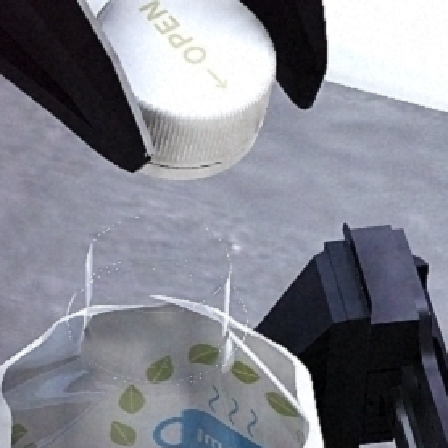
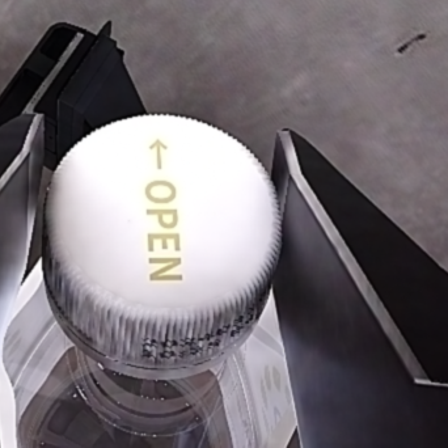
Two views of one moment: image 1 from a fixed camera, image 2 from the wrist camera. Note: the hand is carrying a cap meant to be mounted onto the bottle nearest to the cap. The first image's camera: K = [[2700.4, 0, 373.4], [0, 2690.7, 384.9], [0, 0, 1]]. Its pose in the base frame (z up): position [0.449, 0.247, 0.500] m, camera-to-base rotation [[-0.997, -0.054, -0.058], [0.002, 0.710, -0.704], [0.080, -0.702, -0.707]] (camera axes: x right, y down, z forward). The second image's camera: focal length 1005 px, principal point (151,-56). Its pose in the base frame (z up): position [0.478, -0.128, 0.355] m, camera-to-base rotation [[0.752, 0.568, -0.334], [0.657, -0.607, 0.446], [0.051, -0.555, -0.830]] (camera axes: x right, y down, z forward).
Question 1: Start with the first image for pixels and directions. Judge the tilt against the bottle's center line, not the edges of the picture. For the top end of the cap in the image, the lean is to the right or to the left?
right
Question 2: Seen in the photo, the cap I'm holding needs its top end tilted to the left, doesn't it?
Yes
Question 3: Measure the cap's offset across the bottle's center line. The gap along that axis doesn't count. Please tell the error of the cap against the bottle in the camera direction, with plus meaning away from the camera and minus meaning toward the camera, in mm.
+2.7 mm
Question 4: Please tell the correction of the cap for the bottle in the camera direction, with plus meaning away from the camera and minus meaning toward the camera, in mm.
-2.7 mm
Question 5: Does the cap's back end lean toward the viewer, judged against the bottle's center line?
Yes
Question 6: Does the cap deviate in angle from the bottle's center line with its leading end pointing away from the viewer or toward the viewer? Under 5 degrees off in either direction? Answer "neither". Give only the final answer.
Away
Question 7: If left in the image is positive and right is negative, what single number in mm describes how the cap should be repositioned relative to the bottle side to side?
+1.0 mm
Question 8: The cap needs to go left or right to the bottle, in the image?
Left
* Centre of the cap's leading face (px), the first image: (169,107)
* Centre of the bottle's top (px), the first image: (158,262)
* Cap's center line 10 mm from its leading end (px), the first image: (179,68)
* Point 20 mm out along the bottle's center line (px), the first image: (161,173)
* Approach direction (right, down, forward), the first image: [-0.08, 0.70, 0.71]
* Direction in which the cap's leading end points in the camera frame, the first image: [-0.22, 0.54, 0.81]
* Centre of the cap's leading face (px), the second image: (155,269)
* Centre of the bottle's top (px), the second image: (160,317)
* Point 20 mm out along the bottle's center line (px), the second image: (168,283)
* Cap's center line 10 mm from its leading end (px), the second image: (161,229)
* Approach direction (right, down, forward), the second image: [-0.05, 0.55, 0.83]
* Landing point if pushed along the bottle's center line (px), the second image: (145,326)
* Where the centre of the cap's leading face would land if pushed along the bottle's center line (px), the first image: (164,251)
